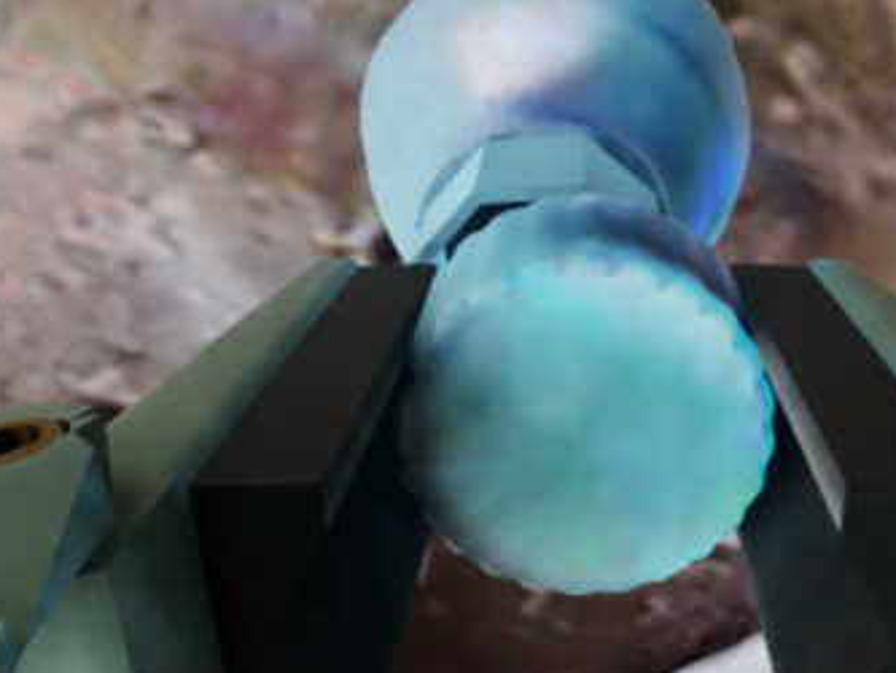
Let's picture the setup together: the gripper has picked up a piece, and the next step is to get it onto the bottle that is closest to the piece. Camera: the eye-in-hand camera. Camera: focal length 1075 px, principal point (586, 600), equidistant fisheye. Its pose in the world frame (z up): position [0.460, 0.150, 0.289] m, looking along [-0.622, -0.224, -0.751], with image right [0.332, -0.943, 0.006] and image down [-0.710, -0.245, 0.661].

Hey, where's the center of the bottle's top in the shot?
(539, 306)

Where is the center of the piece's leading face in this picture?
(584, 350)

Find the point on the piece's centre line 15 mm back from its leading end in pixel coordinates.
(584, 420)

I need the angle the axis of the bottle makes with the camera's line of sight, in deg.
26 degrees

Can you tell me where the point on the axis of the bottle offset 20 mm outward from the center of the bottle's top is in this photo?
(532, 412)

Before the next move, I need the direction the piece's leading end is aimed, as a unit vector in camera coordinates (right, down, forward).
[0.00, -0.59, 0.81]

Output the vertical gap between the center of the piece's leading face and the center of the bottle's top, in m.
0.004 m

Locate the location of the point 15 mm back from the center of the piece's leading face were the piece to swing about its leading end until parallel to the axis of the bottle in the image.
(585, 434)

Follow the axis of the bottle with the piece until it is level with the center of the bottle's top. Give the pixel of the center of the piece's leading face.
(584, 333)

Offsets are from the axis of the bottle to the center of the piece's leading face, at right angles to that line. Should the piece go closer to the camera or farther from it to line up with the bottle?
Closer

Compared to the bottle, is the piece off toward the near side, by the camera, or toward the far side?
Toward the far side, 3 mm.

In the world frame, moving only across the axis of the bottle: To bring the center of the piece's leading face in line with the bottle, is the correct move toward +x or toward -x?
+x

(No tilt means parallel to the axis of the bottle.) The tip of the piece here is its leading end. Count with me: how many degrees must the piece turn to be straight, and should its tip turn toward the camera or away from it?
5 degrees, toward the camera.

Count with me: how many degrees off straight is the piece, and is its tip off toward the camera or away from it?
5 degrees, away from the camera.

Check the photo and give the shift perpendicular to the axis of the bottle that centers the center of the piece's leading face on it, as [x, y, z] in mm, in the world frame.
[1.5, 5.1, 0.0]

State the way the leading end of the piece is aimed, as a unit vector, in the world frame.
[-0.09, -0.03, -1.00]

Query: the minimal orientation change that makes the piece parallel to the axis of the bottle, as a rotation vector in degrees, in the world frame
[2, -5, 0]

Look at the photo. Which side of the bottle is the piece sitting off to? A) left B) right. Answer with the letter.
B

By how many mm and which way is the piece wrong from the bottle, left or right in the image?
4 mm right

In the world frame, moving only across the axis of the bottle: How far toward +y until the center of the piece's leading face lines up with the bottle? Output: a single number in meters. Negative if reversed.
+0.005

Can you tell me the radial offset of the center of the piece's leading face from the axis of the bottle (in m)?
0.005 m
